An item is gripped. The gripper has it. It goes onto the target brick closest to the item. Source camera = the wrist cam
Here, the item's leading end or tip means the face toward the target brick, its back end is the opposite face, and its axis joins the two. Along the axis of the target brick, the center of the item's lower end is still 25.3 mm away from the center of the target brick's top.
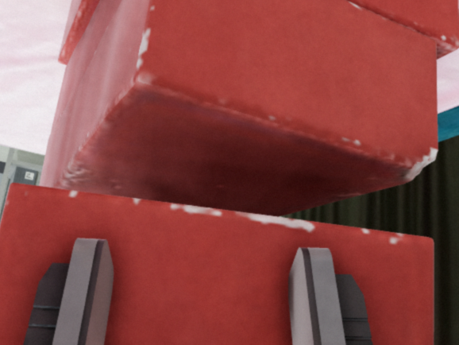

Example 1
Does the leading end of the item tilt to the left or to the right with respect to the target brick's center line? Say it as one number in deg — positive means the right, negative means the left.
0.3

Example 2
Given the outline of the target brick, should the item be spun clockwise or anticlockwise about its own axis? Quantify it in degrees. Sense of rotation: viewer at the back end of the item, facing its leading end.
clockwise, 22.0°

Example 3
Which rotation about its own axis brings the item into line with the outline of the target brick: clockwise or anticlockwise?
clockwise

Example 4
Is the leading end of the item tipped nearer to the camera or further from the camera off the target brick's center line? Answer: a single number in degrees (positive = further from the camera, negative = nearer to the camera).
-1.2

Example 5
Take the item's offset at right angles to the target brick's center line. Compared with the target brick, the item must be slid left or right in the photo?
Left

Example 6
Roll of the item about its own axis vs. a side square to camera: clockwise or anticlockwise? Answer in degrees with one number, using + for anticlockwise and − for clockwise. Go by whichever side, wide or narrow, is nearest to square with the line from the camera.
-1.0
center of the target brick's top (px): (172, 199)
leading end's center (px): (208, 255)
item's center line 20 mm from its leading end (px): (203, 297)
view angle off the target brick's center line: 77.2°
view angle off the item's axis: 83.7°
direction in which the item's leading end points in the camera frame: [0.13, -0.95, 0.29]
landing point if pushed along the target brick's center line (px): (214, 205)
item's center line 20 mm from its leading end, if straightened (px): (203, 297)
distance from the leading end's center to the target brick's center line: 21.0 mm
